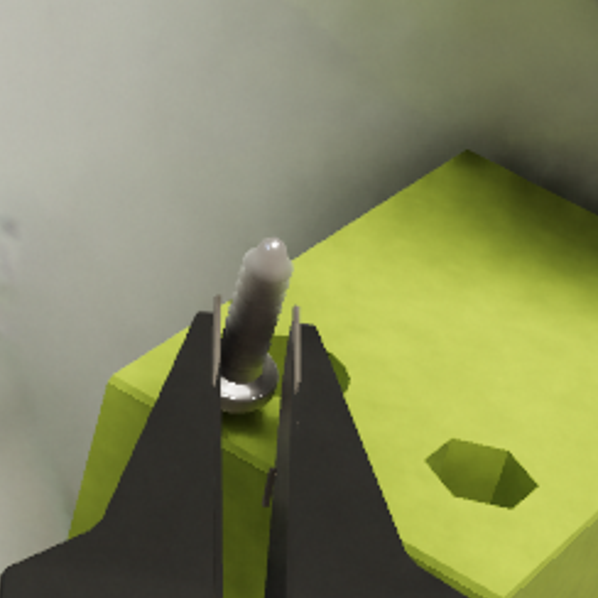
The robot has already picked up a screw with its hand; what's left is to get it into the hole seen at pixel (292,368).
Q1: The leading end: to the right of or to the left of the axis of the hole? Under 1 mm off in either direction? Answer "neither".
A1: left
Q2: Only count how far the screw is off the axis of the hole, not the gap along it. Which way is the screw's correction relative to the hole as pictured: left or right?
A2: Right
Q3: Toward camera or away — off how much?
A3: 7.8 mm toward the camera.
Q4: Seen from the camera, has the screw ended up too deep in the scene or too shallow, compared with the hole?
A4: Too shallow
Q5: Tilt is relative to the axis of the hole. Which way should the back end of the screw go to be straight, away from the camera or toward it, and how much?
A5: Away from the camera, 14 degrees.
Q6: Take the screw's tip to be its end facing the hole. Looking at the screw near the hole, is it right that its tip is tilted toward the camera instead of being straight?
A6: No
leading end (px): (231, 389)
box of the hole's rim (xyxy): [236, 334, 349, 403]
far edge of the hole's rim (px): (301, 338)
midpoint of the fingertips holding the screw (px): (247, 303)
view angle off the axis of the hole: 58 degrees
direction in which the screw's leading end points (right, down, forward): [-0.21, 0.68, 0.70]
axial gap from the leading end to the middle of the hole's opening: 0.0018 m
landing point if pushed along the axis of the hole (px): (225, 410)
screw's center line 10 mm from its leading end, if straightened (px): (265, 269)
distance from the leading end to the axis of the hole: 0.0087 m
